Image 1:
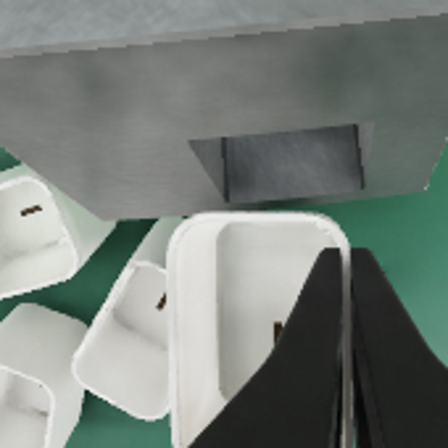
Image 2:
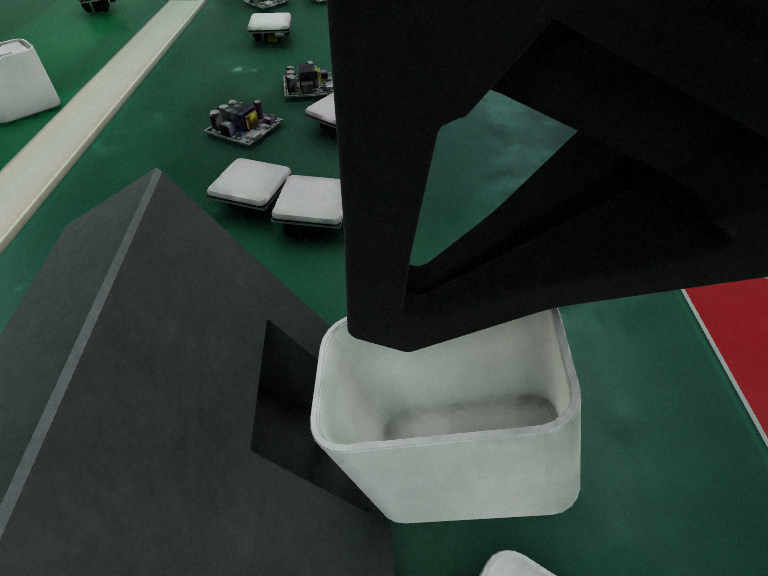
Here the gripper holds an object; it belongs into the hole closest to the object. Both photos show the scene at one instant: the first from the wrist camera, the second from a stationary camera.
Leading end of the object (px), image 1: (268, 212)
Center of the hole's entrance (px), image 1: (289, 170)
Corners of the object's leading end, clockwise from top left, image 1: (183, 210), (331, 211), (332, 212), (223, 211)
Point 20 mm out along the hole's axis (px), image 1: (299, 273)
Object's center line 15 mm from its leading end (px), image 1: (269, 291)
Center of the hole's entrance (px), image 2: (322, 420)
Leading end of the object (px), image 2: (351, 428)
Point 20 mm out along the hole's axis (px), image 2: (398, 393)
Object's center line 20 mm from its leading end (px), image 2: (441, 418)
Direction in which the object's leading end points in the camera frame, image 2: [-0.96, 0.17, 0.23]
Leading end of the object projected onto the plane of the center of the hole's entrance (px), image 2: (321, 438)
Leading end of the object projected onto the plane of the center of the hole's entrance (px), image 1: (265, 172)
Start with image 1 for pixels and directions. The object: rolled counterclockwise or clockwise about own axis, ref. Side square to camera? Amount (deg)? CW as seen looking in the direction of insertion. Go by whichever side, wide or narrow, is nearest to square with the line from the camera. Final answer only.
5 degrees counterclockwise
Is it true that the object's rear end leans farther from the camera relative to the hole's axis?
Yes
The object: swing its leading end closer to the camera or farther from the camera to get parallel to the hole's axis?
Farther
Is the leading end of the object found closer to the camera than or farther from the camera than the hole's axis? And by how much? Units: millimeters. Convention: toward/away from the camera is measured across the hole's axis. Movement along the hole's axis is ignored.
0 mm
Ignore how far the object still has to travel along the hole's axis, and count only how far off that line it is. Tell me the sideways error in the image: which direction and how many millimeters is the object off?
Left, 5 mm
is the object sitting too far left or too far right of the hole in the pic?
too far left
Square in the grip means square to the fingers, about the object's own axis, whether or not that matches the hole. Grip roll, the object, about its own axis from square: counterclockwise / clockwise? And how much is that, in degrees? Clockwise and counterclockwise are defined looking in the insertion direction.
0 degrees
